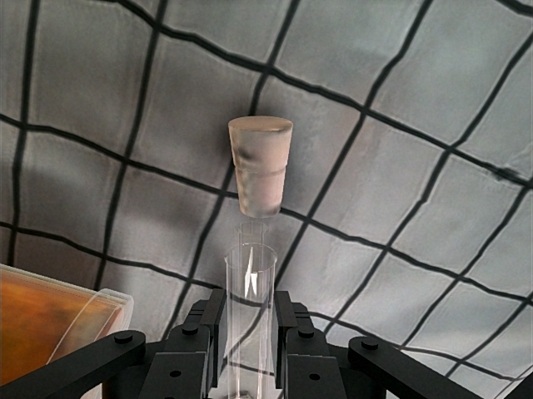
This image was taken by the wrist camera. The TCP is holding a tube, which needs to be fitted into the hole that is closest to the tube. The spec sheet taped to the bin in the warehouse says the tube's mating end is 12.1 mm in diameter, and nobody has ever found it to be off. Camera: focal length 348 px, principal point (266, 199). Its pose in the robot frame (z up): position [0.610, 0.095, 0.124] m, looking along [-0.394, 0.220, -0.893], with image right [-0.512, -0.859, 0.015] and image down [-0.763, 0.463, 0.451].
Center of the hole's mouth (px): (260, 208)
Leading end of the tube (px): (251, 227)
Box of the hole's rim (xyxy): [242, 201, 278, 217]
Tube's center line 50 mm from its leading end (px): (249, 330)
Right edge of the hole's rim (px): (278, 208)
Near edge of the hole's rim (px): (260, 217)
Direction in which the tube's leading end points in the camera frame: [0.03, -0.92, -0.39]
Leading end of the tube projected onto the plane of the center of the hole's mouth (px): (251, 208)
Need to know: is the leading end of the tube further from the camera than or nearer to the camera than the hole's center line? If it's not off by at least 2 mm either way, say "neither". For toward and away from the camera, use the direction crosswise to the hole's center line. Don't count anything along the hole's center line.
neither
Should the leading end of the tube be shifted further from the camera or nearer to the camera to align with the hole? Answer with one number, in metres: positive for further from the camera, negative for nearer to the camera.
-0.0002
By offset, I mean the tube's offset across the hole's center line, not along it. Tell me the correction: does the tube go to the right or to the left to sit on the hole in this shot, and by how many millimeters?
To the right, 3.3 millimeters
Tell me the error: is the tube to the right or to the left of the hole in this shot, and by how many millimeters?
To the left, 3.3 millimeters
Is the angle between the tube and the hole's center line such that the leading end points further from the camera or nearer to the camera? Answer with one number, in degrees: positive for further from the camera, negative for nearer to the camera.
3
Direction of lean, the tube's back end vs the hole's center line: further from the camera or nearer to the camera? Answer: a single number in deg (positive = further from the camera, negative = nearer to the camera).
-3
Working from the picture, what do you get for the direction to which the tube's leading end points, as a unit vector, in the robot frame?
[0.84, -0.54, -0.07]
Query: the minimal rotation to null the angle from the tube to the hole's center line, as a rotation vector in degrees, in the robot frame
[-2, -3, 1]
